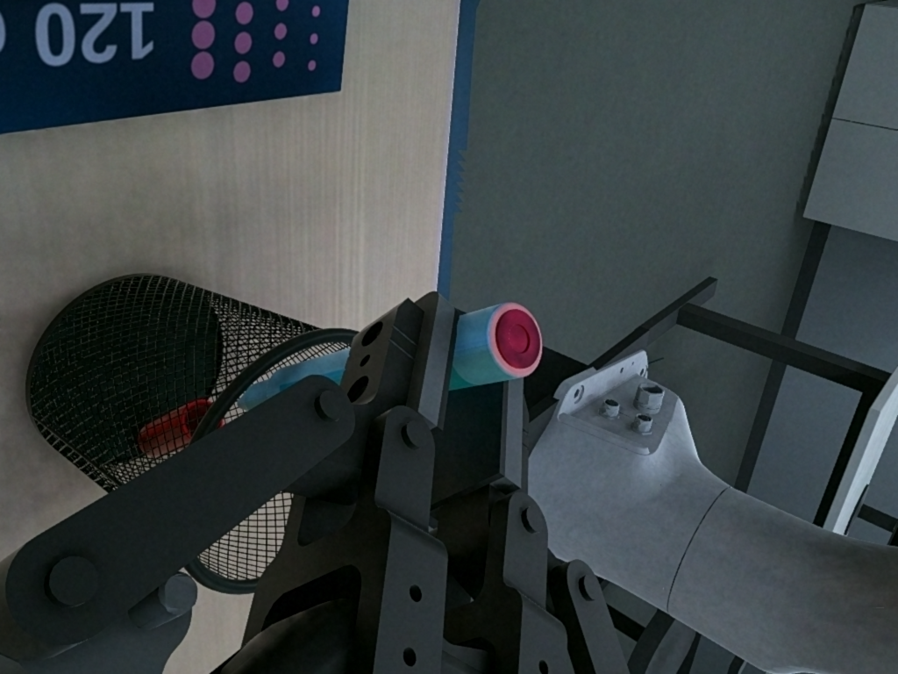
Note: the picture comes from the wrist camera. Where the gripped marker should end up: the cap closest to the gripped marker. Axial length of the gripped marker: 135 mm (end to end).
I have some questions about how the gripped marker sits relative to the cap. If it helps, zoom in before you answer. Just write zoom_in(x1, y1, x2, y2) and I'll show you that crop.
zoom_in(170, 340, 320, 490)
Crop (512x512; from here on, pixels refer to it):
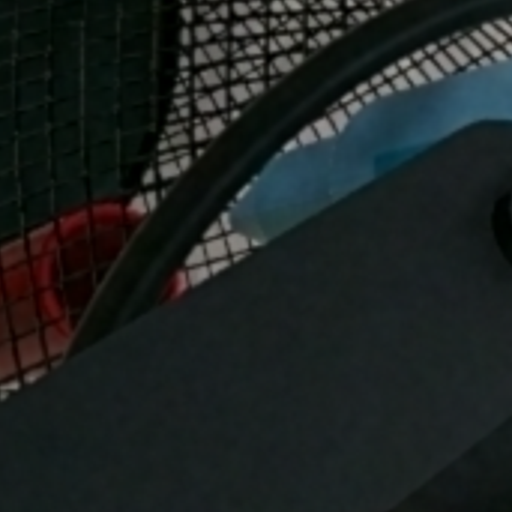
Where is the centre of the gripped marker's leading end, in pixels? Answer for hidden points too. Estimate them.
(241, 219)
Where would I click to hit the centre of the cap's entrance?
(113, 277)
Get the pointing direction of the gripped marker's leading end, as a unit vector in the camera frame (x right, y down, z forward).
[-0.64, 0.17, 0.75]
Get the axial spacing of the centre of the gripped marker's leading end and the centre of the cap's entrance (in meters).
0.0284 m
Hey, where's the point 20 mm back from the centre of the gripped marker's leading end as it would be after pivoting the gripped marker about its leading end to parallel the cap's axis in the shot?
(344, 178)
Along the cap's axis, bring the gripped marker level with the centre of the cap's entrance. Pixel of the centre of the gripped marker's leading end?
(112, 270)
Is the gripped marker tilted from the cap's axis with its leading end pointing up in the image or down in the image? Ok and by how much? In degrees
Up, 4°
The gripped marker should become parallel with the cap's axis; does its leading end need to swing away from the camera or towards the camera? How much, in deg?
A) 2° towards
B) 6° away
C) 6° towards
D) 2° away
C
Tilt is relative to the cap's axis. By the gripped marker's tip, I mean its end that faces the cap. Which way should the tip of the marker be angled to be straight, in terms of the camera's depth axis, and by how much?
Toward the camera, 6°
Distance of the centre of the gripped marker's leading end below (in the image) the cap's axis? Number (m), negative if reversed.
-0.0008
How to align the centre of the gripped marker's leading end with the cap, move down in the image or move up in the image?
Down
